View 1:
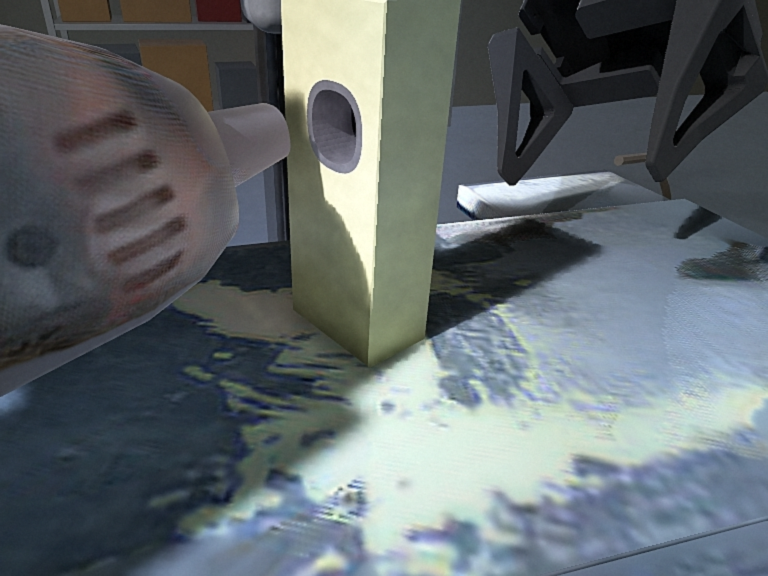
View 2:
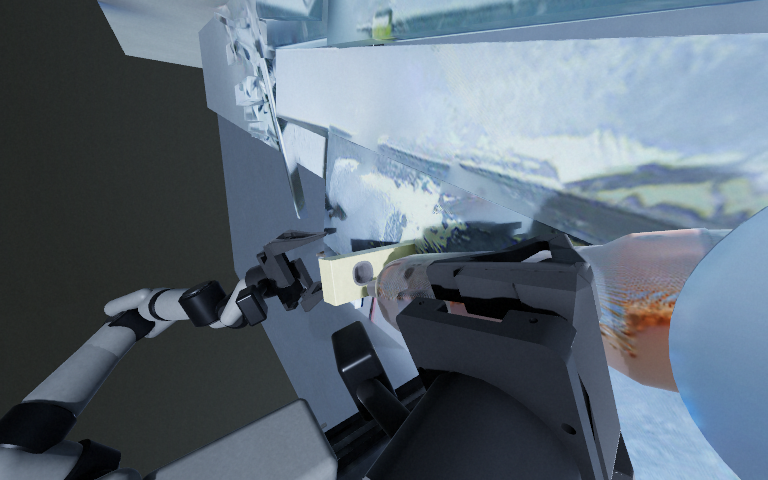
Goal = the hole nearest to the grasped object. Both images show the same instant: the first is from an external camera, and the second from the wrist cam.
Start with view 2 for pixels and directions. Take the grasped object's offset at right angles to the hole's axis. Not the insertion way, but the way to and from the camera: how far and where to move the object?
8.7 mm closer to the camera
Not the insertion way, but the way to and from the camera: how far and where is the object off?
8.7 mm too far from the camera
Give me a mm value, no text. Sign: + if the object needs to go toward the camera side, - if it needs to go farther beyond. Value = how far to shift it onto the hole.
8.7
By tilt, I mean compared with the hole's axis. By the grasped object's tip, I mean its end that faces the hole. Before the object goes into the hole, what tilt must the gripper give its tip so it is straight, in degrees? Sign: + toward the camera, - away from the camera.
-4.4°
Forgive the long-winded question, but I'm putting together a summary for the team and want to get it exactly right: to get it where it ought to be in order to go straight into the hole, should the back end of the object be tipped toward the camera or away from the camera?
Toward
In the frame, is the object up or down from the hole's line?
It's down from the line in the frame.
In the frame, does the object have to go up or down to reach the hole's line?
It has to go up in the frame.
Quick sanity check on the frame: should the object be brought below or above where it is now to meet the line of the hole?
Above
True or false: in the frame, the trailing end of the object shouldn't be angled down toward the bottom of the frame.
False
